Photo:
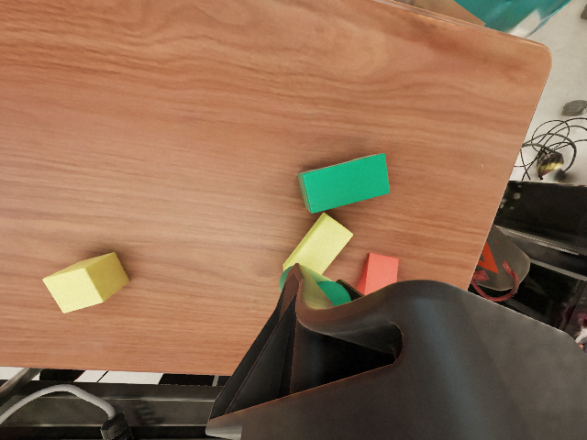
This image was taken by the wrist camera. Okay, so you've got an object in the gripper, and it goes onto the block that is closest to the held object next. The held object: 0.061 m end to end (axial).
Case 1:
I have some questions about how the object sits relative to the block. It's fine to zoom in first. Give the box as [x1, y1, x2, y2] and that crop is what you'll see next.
[190, 200, 370, 380]
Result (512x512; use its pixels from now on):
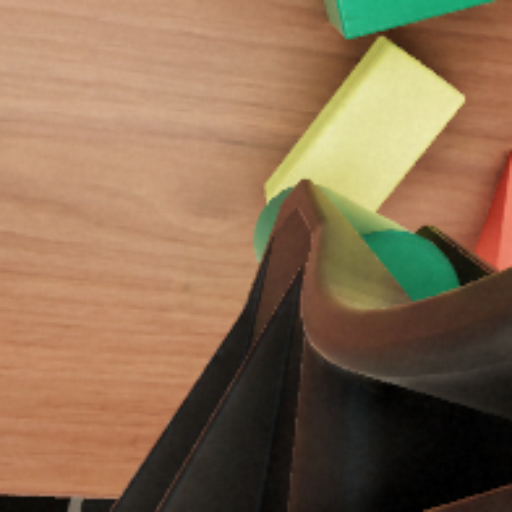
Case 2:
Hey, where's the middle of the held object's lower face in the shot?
(305, 236)
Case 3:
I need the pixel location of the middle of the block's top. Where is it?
(366, 153)
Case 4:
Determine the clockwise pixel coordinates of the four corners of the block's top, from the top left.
(392, 42), (469, 99), (341, 255), (264, 207)
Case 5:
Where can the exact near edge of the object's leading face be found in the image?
(285, 187)
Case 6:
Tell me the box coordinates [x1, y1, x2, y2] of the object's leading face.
[252, 183, 355, 290]
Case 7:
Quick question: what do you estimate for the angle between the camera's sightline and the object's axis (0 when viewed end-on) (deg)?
20
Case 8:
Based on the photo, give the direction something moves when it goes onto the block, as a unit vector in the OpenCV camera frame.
[-0.09, -0.23, 0.97]
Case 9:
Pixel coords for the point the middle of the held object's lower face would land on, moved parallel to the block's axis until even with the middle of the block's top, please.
(302, 219)
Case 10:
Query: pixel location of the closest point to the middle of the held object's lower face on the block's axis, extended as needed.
(373, 166)
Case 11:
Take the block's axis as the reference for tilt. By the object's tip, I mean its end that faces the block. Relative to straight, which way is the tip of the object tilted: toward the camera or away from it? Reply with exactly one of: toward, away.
away
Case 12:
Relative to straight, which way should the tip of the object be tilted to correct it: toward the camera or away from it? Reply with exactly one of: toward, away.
toward
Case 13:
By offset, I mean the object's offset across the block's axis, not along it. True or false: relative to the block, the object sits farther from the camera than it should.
True
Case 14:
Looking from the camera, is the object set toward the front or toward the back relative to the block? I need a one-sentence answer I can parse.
It is set toward the back.
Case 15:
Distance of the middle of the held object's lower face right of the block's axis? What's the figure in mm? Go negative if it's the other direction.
-24.1
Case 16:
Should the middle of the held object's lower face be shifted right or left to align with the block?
right
